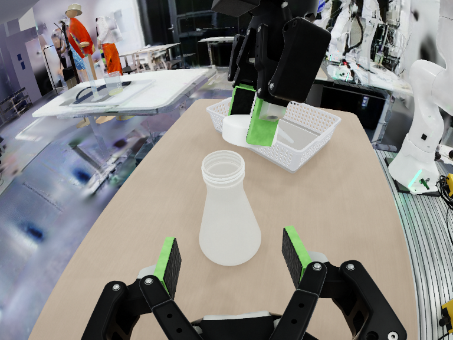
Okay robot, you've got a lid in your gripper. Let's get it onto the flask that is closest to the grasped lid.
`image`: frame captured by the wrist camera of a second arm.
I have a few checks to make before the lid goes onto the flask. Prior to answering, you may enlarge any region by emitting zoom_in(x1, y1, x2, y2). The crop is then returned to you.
zoom_in(200, 110, 340, 250)
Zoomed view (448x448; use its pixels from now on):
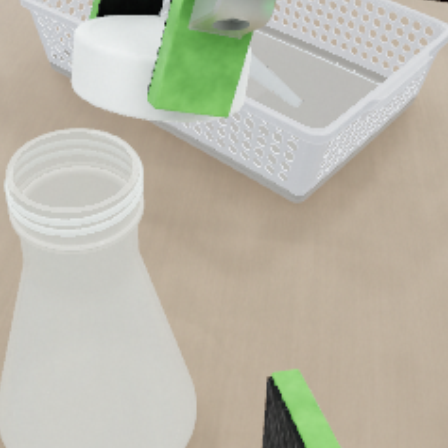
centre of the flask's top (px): (72, 166)
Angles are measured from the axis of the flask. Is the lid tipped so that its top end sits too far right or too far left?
right
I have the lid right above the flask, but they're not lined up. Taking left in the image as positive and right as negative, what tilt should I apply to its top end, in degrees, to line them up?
7°
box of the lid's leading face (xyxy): [71, 64, 243, 123]
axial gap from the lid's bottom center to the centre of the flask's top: 28.5 mm
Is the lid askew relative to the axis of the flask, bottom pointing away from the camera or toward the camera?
toward
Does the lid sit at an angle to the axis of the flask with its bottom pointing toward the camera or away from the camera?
toward
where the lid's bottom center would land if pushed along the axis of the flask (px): (157, 161)
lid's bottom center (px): (157, 90)
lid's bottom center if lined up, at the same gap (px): (66, 96)
